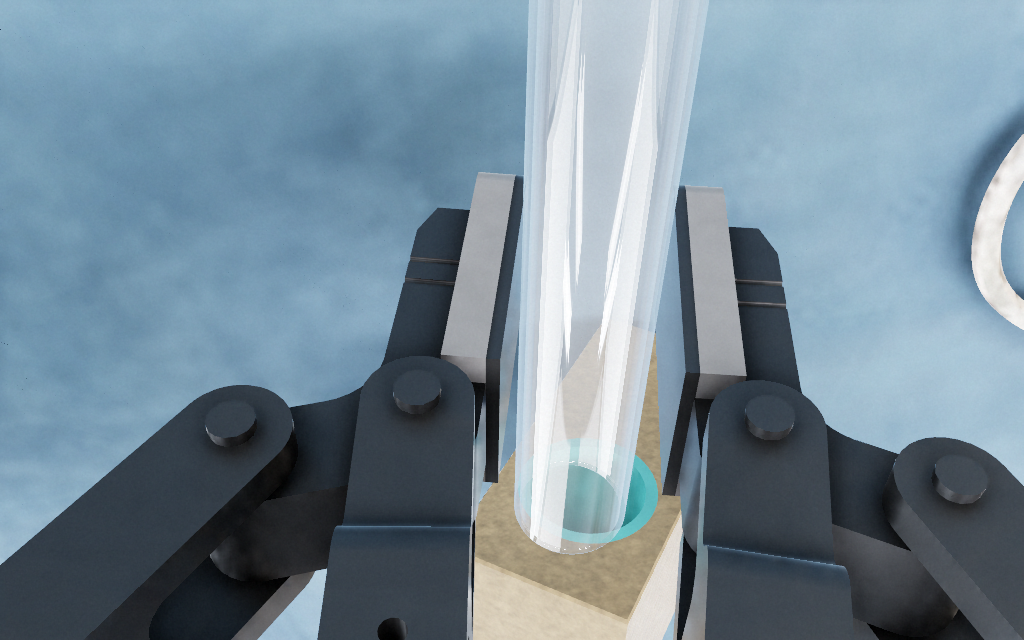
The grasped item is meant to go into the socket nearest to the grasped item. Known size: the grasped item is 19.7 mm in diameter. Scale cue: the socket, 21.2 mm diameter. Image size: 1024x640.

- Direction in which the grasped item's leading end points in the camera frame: [-0.01, 0.69, 0.72]
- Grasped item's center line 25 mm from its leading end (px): [577, 419]
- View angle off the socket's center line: 42°

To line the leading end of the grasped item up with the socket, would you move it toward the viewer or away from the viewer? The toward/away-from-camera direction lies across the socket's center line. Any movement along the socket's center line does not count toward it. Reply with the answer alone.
Away

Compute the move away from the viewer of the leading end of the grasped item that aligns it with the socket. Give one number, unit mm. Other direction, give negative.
6.3
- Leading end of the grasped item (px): [569, 506]

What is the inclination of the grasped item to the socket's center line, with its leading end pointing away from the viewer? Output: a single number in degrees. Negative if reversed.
7
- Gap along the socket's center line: 1.6 mm
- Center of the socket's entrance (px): [587, 488]
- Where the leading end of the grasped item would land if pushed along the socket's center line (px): [569, 512]

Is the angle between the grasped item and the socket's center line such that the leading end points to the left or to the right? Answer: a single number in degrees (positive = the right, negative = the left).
-1
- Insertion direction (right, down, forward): [-0.02, 0.78, 0.63]
